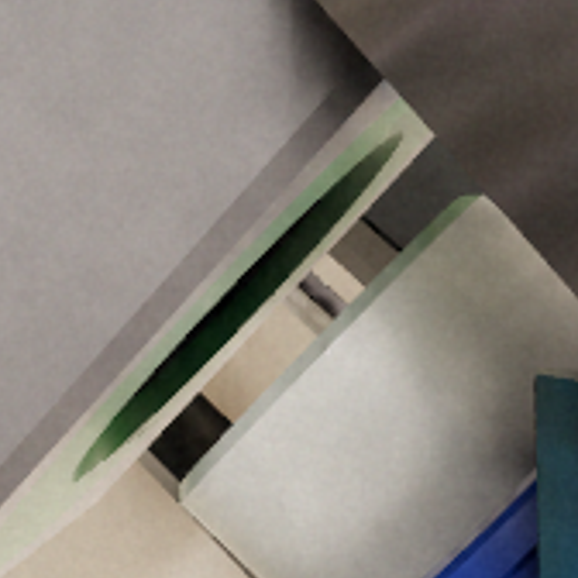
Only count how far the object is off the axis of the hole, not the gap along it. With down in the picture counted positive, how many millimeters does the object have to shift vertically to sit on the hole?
2.2 mm

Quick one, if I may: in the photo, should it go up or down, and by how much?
Down, 2.2 mm
